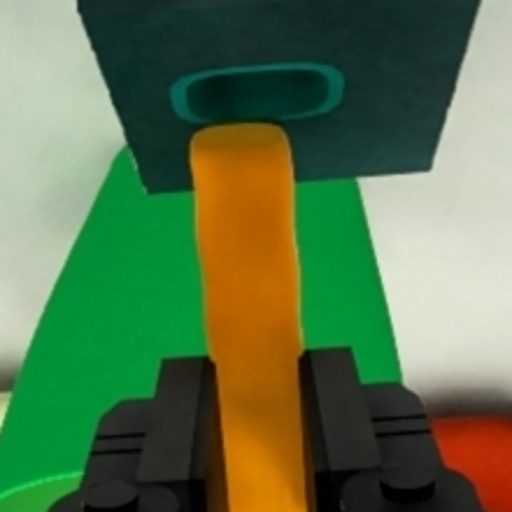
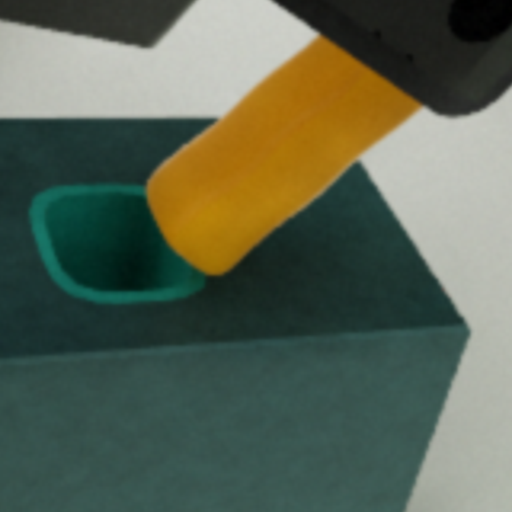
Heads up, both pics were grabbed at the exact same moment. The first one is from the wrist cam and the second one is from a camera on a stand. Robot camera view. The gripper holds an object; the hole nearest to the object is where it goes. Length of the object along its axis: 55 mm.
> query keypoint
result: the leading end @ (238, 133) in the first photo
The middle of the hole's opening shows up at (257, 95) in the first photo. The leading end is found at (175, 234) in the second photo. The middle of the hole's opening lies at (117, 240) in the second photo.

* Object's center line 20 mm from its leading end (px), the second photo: (332, 102)
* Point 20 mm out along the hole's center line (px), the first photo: (271, 273)
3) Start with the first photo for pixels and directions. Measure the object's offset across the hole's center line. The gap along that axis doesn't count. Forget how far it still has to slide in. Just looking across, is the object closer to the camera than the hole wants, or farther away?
farther away
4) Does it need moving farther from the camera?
No.
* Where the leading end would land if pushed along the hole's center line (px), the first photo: (236, 113)
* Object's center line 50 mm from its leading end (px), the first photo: (267, 505)
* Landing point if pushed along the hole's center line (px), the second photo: (171, 254)
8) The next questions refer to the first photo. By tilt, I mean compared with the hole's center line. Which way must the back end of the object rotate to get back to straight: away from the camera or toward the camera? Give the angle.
Toward the camera, 39.8°
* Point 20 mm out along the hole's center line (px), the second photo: (152, 66)
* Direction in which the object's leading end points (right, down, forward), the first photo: [-0.07, -0.91, -0.40]
